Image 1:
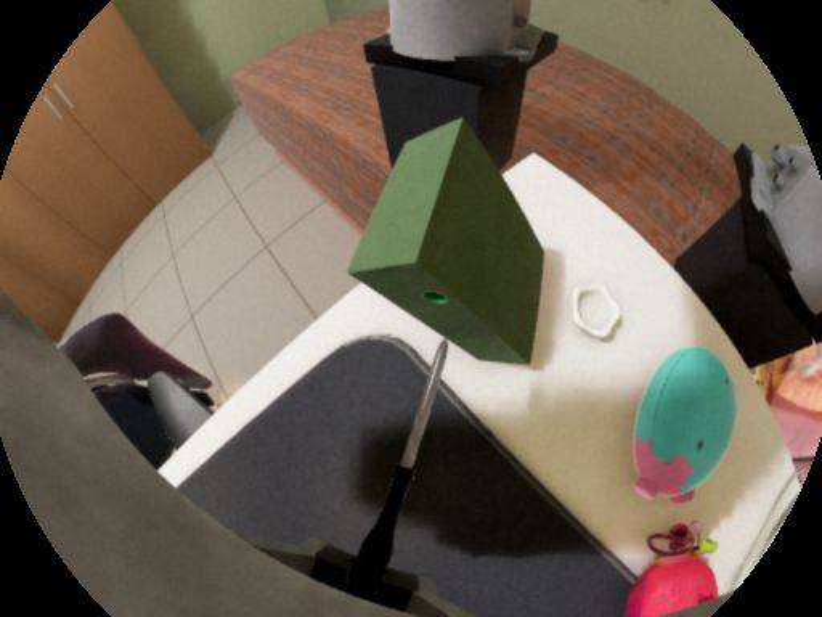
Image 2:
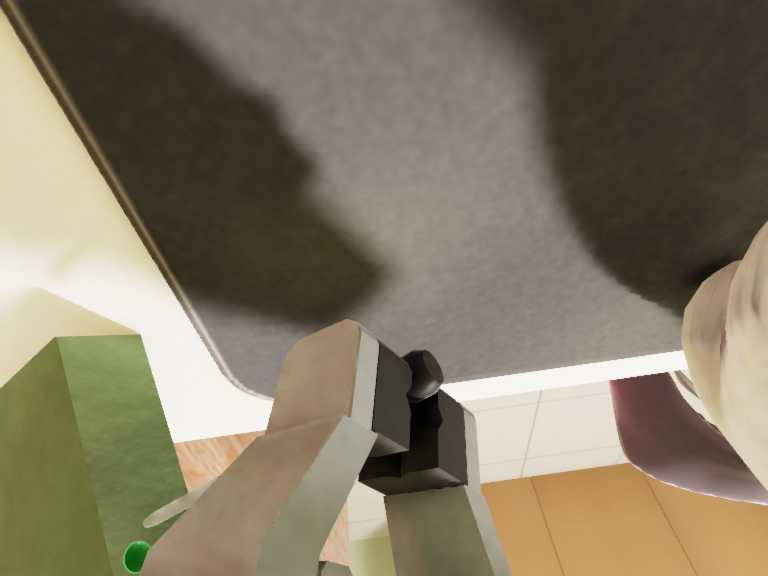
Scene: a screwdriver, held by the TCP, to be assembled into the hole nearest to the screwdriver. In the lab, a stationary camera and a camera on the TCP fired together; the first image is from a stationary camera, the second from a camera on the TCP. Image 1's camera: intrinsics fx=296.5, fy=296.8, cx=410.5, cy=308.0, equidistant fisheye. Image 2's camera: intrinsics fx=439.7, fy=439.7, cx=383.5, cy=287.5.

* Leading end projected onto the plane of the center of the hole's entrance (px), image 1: (453, 307)
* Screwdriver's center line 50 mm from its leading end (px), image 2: (285, 447)
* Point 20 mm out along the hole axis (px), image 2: (184, 533)
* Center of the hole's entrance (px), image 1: (435, 297)
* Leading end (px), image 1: (446, 338)
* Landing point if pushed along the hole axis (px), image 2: (123, 536)
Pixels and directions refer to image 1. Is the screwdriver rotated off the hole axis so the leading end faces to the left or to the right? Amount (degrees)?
Right, 1°
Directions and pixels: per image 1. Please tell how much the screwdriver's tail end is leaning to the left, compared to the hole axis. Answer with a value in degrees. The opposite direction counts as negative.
1
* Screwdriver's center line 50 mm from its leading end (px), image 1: (390, 511)
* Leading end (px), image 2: (143, 525)
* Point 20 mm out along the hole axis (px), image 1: (415, 368)
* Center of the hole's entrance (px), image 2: (138, 556)
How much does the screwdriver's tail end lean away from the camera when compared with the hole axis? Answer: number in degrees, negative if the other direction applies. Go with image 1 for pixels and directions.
1
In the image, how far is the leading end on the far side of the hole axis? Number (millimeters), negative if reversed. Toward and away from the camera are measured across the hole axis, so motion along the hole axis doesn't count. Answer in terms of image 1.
3.5
